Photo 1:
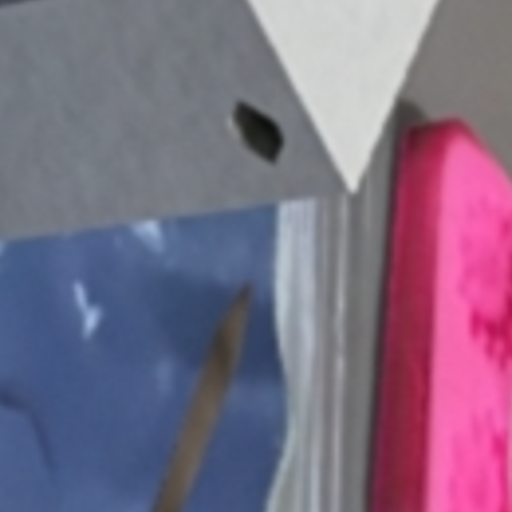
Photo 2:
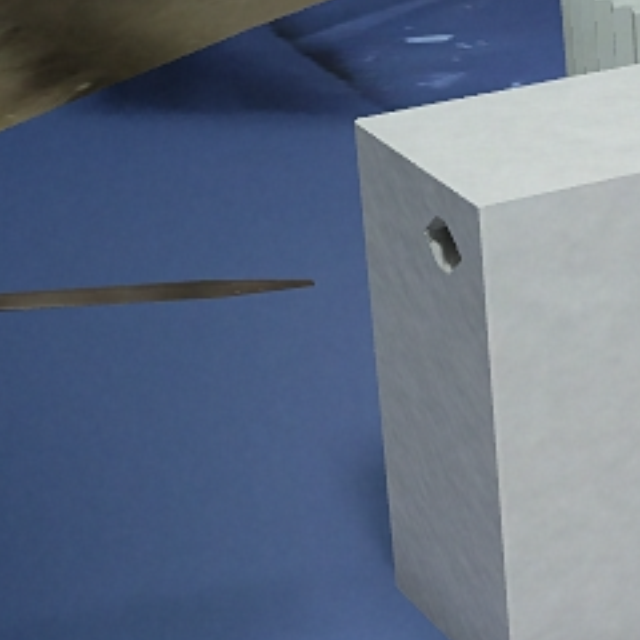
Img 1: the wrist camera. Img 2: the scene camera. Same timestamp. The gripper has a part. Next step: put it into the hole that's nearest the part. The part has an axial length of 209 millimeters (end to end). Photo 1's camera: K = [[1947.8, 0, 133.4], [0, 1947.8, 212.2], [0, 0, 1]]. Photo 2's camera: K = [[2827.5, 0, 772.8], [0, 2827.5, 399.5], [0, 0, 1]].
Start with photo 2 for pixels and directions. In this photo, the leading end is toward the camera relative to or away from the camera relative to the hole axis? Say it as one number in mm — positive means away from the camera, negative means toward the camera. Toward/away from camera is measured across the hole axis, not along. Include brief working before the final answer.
Photo 2: leading end at (313, 282), hole at (443, 245)
Photo 1: leading end at (249, 285), hole at (256, 133)
Let g be the gap along the axis, d the offset away from photo 2's camera, and s the offset downward in photo 2
s ≈ 0.9 mm
In photo 2 it looks 13.3 mm out along the axis: 0.93 g + 0.36 d = 13.3
In photo 1 it looks 6.4 mm across the axis (right is positive): -0.93 d - 0.38 s = 6.4
Solving: g = 17.1 mm, d = -7.2 mm
Answer: -7.2
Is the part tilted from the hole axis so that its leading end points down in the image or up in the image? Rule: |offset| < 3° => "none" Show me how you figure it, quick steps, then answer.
Leading end at (313, 282)
20 mm back along its center line: (111, 295)
If it were straight, that would be at (116, 326)
The difference has a component of 31.1 px up in the image
At about 10.51 px/mm, that's 31.1 / 10.51 = 3.0 mm
Its tail end leans asin(3.0 / 20) = 9° that way, so its leading end points down in the image
Answer: down
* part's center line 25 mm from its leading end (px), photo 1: (189, 451)
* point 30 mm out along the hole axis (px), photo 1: (160, 327)
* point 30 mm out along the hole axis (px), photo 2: (164, 306)
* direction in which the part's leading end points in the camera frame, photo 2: [0.89, -0.08, 0.45]
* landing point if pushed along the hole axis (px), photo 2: (470, 247)
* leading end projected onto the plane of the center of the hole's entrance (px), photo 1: (298, 179)
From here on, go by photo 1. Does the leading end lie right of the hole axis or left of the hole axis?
right
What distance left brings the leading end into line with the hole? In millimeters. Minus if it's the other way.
6.3
